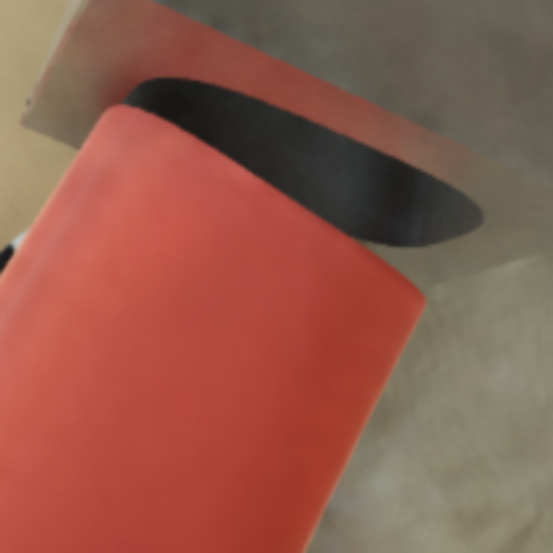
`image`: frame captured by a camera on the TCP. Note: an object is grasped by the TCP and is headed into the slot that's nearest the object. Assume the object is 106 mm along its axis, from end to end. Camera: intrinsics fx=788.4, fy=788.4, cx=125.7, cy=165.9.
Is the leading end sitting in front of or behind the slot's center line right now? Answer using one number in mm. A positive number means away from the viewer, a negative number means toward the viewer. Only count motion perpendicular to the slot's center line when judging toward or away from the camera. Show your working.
Leading end at [259, 211], slot at [298, 169]
Gap along the axis ≈ 5.5 mm
Pushed straight in, it lands at [268, 170]
Its miss has a component of 7.1 px away from the viewer
Scale that way ≈ 4.01 px/mm
Offset = 7.1 / 4.01 = 1.8 mm
=> 1.8
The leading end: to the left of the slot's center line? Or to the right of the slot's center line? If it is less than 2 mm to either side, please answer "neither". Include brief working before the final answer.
Leading end at [259, 211], slot at [298, 169]
Gap along the axis ≈ 5.5 mm
Pushed straight in, it lands at [268, 170]
Its miss has a component of 28.4 px to the left
Scale that way ≈ 8.79 px/mm
Offset = 28.4 / 8.79 = 3.2 mm
=> Left
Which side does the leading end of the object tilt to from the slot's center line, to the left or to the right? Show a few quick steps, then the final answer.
Leading end at [259, 211]
30 mm back along its center line: [126, 451]
If it were straight, that would be at [194, 482]
The difference has a component of 74.7 px to the left
At about 10.09 px/mm, that's 74.7 / 10.09 = 7.4 mm
Its rear end leans asin(7.4 / 30) = 14° that way, so its leading end points to the right
=> Right
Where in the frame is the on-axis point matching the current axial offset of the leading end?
[289, 211]
